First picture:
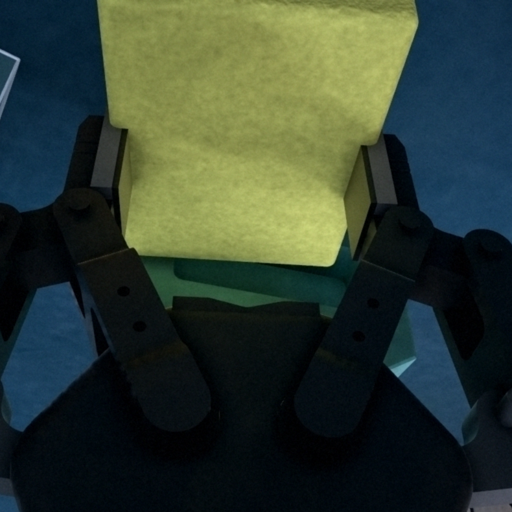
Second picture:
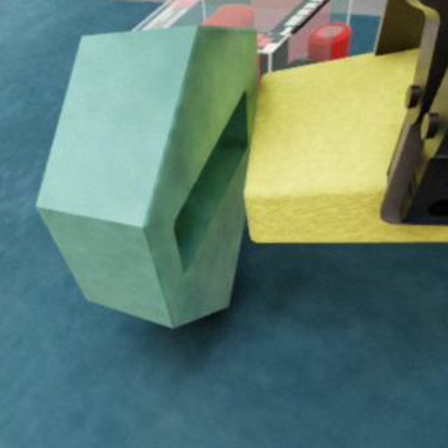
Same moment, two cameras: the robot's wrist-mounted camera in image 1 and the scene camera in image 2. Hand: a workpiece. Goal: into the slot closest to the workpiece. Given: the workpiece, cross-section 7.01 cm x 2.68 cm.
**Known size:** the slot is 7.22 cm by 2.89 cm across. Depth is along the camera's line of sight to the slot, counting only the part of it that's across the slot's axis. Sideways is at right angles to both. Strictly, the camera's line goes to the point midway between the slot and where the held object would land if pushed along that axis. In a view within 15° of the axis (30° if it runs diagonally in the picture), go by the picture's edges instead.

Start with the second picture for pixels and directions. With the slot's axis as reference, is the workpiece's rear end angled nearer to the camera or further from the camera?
further
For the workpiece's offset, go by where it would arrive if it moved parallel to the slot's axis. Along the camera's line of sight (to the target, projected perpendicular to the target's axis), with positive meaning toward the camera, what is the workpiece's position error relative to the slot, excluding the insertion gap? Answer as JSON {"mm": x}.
{"mm": -16.0}
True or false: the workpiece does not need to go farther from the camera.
True
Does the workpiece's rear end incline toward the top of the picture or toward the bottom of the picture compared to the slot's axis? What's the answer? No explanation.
up
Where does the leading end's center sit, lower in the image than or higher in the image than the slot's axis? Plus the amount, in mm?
higher, 10.7 mm
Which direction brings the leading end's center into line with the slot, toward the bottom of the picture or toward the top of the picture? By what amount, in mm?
down, 10.7 mm
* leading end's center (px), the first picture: (230, 231)
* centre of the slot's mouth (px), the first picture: (275, 263)
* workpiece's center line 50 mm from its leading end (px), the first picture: (242, 125)
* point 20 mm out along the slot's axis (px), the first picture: (295, 227)
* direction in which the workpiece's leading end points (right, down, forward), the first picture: [-0.08, 0.56, 0.82]
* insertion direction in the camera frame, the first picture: [-0.28, 0.59, 0.75]
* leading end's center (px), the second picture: (255, 154)
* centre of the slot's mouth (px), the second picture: (216, 179)
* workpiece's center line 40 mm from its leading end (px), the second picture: (385, 140)
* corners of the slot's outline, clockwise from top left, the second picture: (246, 87), (247, 146), (184, 276), (172, 224)
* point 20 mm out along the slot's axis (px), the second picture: (273, 186)
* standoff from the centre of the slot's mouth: 8.2 mm
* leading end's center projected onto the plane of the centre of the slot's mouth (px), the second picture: (233, 152)
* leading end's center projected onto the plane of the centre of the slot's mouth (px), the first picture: (224, 246)
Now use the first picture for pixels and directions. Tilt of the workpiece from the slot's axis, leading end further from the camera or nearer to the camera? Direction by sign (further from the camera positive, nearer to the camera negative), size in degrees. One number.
8
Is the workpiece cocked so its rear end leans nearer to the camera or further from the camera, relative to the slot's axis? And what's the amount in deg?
nearer, 8°
